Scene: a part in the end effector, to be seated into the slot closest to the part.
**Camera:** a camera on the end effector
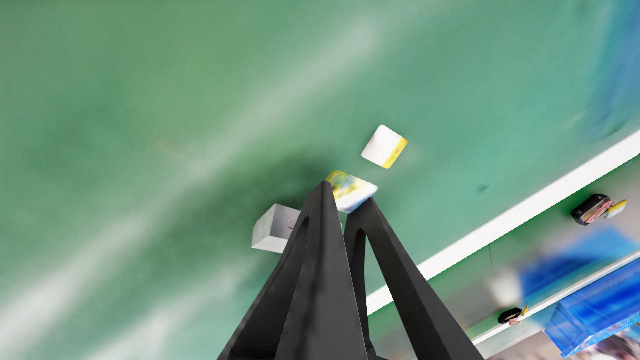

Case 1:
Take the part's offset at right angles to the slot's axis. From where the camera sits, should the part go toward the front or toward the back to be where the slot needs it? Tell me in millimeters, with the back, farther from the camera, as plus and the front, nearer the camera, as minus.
-4 mm
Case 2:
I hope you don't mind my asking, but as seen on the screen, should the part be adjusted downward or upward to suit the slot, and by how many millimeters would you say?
Downward, 4 mm
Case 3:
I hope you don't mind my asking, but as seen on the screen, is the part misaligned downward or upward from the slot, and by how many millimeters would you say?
Upward, 4 mm
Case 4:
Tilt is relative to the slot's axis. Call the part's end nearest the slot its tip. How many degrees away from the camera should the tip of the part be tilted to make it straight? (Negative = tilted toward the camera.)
6°
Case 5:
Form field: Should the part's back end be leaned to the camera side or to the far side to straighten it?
The back end should be leaned 6° to the camera side.
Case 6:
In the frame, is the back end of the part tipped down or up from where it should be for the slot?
up
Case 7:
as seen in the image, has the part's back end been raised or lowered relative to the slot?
it's been raised.
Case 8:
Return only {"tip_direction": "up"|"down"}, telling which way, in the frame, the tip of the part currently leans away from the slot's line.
{"tip_direction": "down"}
